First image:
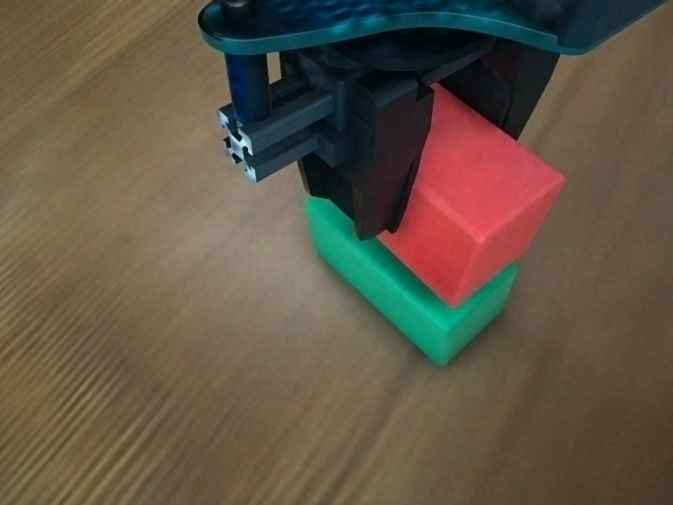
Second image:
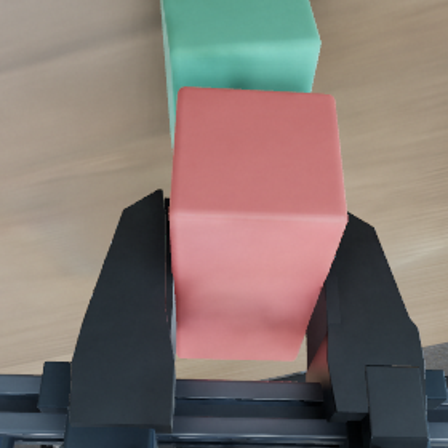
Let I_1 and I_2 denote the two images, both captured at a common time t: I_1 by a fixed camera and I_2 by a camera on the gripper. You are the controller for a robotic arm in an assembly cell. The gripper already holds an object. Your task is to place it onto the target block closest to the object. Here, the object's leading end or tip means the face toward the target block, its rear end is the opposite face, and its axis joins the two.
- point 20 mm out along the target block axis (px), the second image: [254, 218]
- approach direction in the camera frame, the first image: [0.10, 0.51, 0.85]
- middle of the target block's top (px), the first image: [404, 230]
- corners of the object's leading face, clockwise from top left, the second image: [177, 82], [336, 90], [291, 259], [181, 255]
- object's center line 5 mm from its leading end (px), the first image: [410, 195]
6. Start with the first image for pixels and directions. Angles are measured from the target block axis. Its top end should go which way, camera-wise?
Toward the camera.
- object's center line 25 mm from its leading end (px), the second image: [245, 284]
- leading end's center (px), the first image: [408, 206]
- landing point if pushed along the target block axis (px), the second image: [237, 145]
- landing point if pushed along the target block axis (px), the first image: [407, 230]
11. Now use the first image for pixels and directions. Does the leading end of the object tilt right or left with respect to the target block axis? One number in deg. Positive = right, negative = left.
-8
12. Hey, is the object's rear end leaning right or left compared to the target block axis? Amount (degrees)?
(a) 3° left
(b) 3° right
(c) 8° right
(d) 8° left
c
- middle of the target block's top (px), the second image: [240, 146]
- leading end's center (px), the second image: [245, 187]
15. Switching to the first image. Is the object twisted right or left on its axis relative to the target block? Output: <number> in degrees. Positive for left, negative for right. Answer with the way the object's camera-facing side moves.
1
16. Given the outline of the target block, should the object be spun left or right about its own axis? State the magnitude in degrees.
right, 1°
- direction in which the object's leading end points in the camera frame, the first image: [-0.04, 0.56, 0.82]
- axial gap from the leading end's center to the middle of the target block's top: 0.0119 m
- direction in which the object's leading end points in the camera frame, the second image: [-0.01, -0.86, 0.52]
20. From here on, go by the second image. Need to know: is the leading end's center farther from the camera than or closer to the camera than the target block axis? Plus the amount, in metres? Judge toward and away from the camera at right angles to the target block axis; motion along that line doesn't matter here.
closer, 0.0006 m
